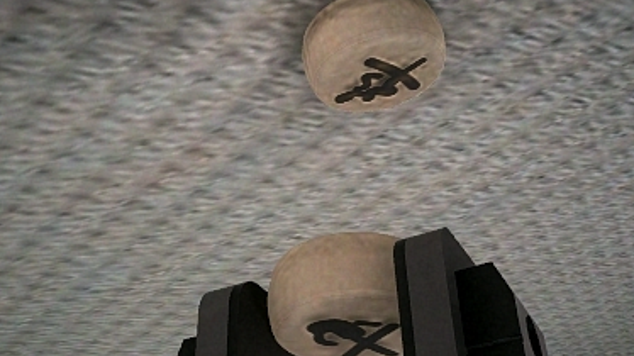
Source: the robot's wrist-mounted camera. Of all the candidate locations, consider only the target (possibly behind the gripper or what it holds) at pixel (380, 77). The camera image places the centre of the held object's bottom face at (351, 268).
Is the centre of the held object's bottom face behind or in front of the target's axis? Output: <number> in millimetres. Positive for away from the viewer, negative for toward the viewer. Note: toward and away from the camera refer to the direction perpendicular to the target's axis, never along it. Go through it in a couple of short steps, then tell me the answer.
Leading end at (351, 268), target at (380, 77)
Gap along the axis ≈ 35.3 mm
Pushed straight on, it lands at (307, 77)
Its miss has a component of 18.2 px toward the viewer
Scale that way ≈ 3.23 px/mm
Offset = 18.2 / 3.23 = 5.6 mm
Answer: -5.6

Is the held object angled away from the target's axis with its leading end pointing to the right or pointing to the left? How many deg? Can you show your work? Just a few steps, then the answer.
Leading end at (351, 268)
10 mm back along its center line: (355, 330)
If it were straight, that would be at (366, 332)
The difference has a component of 10.1 px to the left
At about 6.96 px/mm, that's 10.1 / 6.96 = 1.5 mm
Its rear end leans asin(1.5 / 10) = 9° that way, so its leading end points to the right
Answer: Right, 9 degrees

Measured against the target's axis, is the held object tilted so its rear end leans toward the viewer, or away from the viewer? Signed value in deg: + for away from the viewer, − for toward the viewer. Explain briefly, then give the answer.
Leading end at (351, 268)
10 mm back along its center line: (355, 330)
If it were straight, that would be at (366, 332)
The difference has a component of 3.0 px toward the viewer
At about 2.13 px/mm, that's 3.0 / 2.13 = 1.4 mm
Its rear end leans asin(1.4 / 10) = 8° that way, so its leading end points away from the viewer
Answer: -8

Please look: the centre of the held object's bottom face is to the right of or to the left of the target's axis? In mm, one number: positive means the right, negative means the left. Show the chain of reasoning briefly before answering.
Leading end at (351, 268), target at (380, 77)
Gap along the axis ≈ 35.3 mm
Pushed straight on, it lands at (307, 77)
Its miss has a component of 70.5 px to the left
Scale that way ≈ 5.85 px/mm
Offset = 70.5 / 5.85 = 12.1 mm
Answer: -12.1
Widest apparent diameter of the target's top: 135 px
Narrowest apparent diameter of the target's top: 74 px
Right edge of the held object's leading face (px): (431, 259)
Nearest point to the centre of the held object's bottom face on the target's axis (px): (432, 262)
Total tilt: 12 degrees
